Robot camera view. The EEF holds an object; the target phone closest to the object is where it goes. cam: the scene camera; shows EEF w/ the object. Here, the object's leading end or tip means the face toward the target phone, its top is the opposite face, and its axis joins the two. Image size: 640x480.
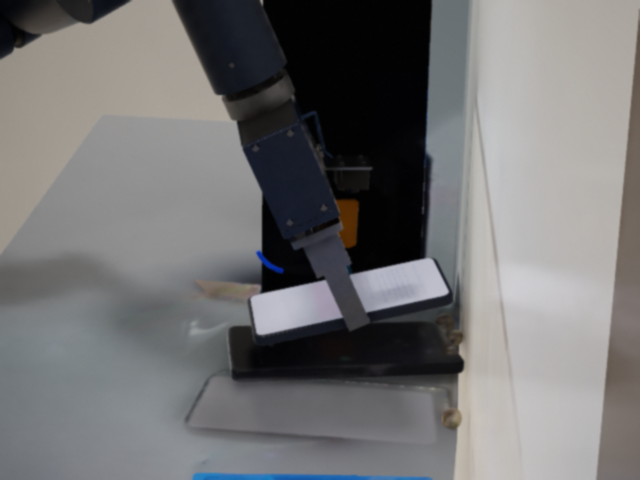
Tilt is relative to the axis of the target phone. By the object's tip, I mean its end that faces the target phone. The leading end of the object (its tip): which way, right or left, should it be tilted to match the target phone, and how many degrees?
Left, 11.5°
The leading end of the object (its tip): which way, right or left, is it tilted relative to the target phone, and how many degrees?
Right, 11.5°
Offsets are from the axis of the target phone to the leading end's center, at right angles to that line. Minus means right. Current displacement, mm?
-4.1 mm
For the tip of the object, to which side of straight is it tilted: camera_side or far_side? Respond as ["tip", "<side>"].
["tip", "far_side"]
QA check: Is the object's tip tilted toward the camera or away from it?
The tip is tilted 1.6° away from the camera.
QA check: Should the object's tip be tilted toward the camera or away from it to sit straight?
The tip should be tilted 1.6° toward the camera.
